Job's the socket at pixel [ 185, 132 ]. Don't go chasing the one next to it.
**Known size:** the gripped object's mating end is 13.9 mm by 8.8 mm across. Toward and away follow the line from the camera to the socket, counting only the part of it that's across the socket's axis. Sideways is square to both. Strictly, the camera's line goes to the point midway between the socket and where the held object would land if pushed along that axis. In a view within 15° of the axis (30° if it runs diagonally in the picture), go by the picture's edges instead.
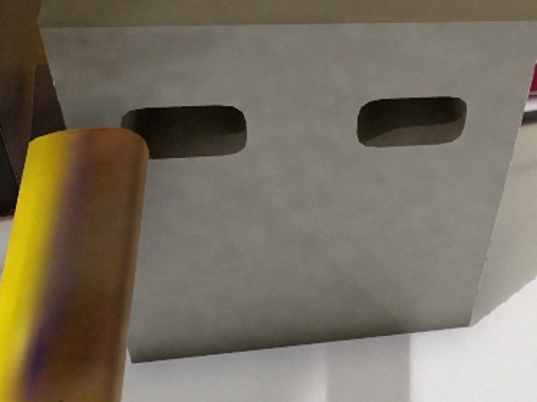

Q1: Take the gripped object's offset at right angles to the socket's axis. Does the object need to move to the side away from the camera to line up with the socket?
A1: Yes
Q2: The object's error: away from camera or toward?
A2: Toward the camera.
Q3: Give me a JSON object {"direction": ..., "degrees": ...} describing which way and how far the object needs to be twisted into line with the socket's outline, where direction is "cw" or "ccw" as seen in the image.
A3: {"direction": "cw", "degrees": 2.6}
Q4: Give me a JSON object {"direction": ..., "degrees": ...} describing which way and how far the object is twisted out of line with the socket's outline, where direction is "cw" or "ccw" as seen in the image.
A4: {"direction": "ccw", "degrees": 2.6}
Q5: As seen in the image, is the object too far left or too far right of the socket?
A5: Too far left
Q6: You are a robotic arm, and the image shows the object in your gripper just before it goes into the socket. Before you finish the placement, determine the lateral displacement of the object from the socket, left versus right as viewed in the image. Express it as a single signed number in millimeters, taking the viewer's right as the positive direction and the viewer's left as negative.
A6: -11.8 mm
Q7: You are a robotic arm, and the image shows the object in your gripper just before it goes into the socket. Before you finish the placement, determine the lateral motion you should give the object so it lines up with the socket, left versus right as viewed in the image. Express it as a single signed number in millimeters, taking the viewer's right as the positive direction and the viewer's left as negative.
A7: +11.8 mm
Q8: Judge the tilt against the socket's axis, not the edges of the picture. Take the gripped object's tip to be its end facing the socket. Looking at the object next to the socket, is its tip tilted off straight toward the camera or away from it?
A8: Its tip is tilted off toward the camera.
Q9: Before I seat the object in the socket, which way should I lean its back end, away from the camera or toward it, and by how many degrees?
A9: Toward the camera, by 8.1 degrees.
